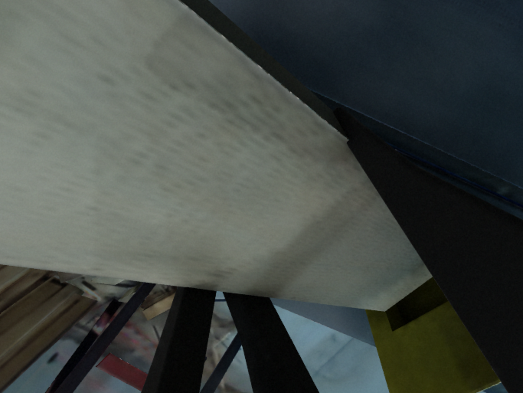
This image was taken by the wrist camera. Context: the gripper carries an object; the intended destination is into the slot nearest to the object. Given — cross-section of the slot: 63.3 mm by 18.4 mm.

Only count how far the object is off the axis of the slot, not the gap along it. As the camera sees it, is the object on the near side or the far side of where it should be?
the far side
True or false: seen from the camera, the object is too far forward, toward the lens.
False
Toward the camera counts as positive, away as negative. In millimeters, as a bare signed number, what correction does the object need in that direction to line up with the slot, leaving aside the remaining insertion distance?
6
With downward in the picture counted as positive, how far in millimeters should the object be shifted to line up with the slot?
+7 mm
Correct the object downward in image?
Yes
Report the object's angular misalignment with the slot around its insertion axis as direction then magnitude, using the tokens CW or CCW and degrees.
CCW 5
